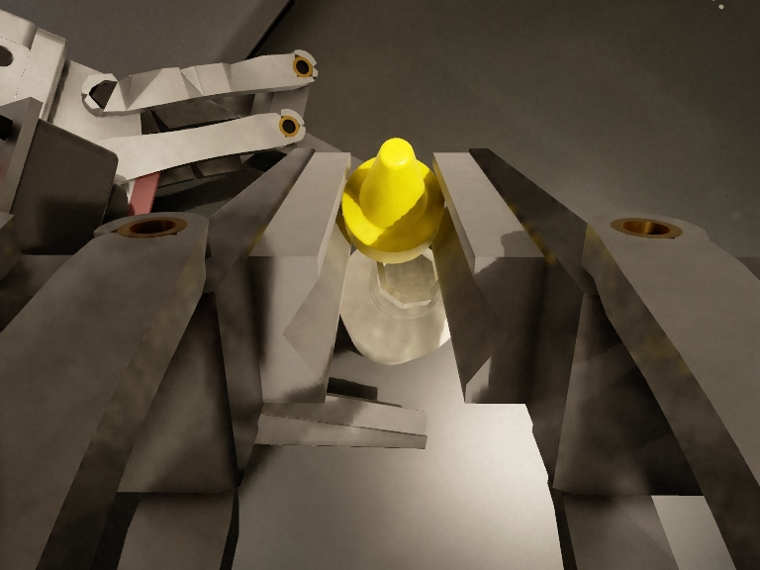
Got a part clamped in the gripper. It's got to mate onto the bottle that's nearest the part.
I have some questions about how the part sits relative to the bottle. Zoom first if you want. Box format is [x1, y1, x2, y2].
[210, 50, 490, 330]
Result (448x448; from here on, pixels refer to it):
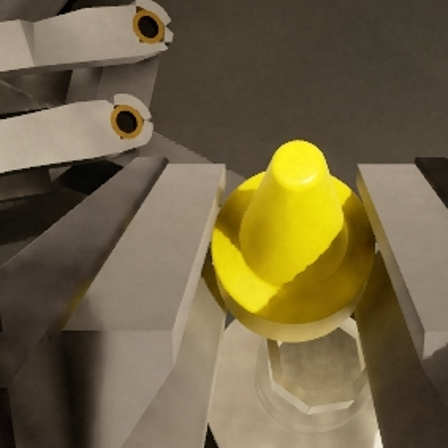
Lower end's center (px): (291, 270)
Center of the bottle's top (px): (322, 350)
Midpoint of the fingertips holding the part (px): (290, 239)
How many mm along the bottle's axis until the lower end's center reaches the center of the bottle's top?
Can't tell exactly from nearly end-on: about 0 to 11 mm. A side view would help.
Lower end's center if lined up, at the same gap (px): (323, 348)
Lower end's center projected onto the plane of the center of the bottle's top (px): (291, 273)
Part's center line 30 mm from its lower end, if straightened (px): (304, 189)
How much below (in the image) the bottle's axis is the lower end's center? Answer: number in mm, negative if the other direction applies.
-10.4
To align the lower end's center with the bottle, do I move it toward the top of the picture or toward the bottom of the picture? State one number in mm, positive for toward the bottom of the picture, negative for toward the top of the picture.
10.4
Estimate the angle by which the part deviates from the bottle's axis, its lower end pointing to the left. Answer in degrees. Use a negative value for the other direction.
-1.3
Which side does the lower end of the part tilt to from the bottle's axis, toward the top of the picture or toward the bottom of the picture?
Down
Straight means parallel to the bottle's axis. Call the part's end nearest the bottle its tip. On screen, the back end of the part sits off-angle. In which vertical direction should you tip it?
Down
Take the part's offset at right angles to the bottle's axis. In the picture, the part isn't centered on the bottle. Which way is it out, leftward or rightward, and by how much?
Leftward, 4.2 mm
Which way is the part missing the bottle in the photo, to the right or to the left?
It's missing it to the left.
